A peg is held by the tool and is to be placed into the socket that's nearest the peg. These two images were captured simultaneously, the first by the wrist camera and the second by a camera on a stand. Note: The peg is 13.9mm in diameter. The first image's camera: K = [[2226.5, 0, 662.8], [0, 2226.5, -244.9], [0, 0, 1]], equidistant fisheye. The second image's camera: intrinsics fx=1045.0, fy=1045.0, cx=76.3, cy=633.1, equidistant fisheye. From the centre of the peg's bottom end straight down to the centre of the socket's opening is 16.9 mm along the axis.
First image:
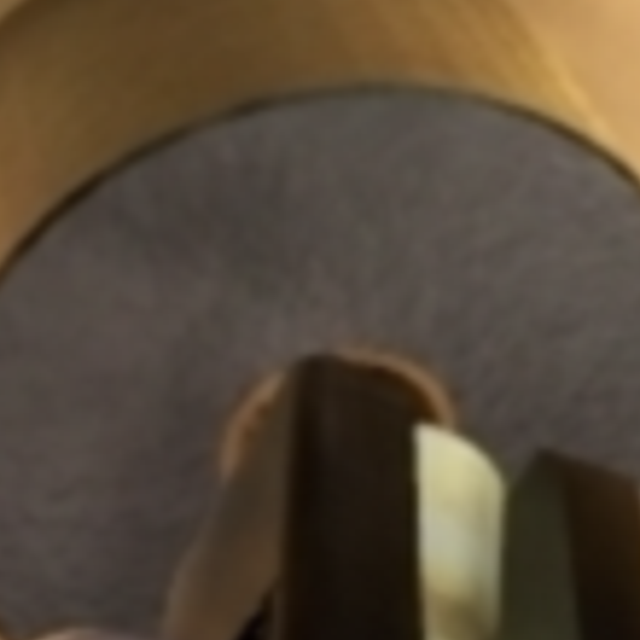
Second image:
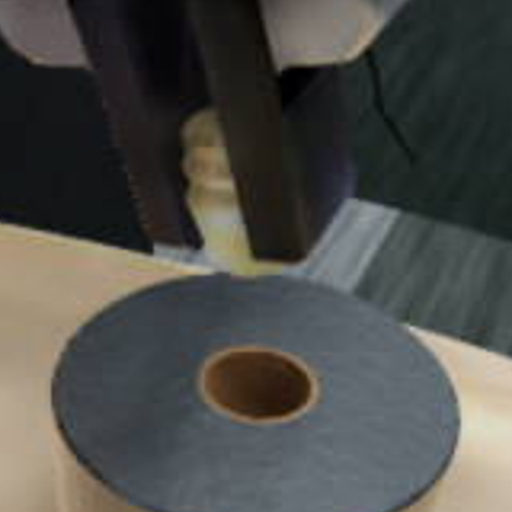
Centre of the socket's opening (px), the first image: (339, 451)
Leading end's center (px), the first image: (397, 489)
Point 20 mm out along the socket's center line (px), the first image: (418, 633)
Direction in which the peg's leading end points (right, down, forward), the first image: [-0.02, -0.48, 0.88]
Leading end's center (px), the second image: (259, 243)
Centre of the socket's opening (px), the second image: (258, 383)
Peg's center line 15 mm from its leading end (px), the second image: (228, 160)
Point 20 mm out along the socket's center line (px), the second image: (269, 261)
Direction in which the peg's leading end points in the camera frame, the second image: [0.38, 0.42, 0.82]
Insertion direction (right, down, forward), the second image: [0.05, 0.60, 0.80]
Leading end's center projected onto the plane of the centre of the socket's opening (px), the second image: (251, 342)
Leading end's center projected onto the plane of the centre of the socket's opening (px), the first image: (331, 342)

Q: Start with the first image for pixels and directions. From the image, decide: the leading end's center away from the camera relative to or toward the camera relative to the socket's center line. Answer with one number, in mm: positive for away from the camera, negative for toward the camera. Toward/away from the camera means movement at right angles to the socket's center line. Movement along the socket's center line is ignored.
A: -9

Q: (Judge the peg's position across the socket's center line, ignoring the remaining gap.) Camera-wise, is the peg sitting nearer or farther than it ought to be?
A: nearer

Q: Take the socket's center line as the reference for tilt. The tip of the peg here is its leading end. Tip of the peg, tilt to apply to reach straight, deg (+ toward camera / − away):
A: -4°

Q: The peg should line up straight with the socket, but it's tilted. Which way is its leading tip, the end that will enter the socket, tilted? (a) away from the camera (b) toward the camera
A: b

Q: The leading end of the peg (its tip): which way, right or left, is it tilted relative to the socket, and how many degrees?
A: Right, 22°

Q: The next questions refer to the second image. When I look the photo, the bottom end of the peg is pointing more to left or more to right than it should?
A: right

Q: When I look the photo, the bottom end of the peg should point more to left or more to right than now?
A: left

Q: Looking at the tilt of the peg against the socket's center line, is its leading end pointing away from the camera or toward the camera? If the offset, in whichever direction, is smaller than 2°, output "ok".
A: Away

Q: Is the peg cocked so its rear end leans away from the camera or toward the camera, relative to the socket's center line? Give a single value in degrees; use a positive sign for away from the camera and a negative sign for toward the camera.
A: -13
